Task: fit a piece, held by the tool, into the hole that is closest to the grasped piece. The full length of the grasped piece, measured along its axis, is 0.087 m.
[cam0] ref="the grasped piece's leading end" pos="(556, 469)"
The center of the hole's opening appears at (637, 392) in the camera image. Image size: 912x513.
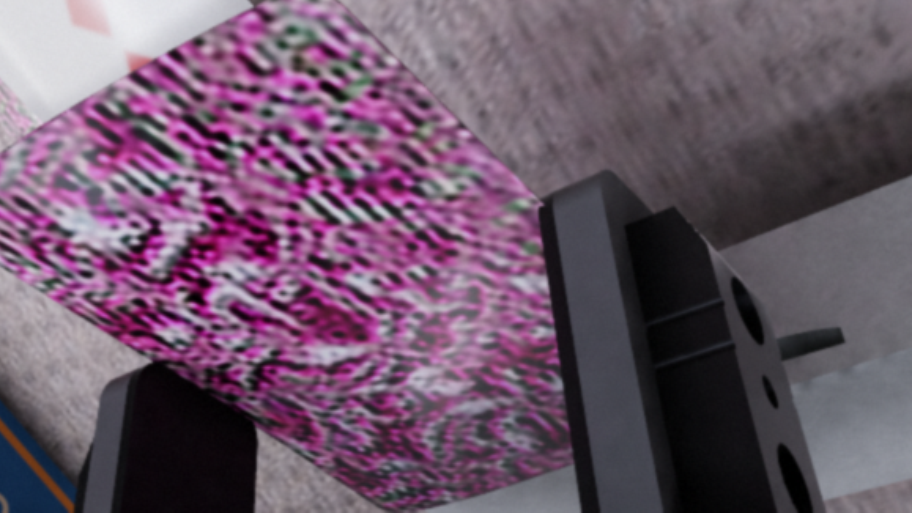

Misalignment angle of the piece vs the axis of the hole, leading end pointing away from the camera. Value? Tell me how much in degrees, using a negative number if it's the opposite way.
0
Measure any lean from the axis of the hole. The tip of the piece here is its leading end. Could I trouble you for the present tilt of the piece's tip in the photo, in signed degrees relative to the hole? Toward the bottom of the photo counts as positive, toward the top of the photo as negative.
+3°
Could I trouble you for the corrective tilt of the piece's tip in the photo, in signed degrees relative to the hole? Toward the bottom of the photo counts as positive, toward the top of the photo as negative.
-3°
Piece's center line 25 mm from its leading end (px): (455, 392)
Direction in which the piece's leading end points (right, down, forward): [0.62, 0.54, 0.56]
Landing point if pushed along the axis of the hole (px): (593, 492)
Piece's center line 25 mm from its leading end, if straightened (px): (449, 401)
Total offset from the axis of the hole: 15.8 mm
